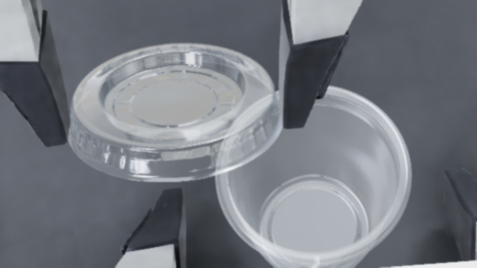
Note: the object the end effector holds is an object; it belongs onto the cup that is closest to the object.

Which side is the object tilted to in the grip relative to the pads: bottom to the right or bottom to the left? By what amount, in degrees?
0°
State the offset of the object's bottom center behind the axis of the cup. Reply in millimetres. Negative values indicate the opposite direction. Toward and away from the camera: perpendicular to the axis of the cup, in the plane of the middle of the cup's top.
7
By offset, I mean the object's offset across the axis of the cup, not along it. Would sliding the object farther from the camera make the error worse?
Yes
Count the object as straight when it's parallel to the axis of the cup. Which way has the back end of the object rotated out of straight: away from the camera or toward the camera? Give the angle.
Away from the camera, 33°
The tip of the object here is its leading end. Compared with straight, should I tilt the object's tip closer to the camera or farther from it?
Farther from the camera.
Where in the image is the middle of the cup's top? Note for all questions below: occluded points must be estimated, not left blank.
(313, 172)
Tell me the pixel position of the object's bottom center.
(175, 121)
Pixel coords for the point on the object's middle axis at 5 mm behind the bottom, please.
(173, 101)
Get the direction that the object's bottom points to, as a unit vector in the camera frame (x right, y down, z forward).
[0.04, 0.85, 0.53]
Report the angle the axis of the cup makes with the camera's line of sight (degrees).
23°
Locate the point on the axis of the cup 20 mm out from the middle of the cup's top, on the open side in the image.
(312, 136)
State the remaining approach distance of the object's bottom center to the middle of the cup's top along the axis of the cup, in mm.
19 mm
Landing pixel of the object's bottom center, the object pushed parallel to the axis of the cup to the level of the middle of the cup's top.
(180, 154)
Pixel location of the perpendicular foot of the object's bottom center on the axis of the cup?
(312, 138)
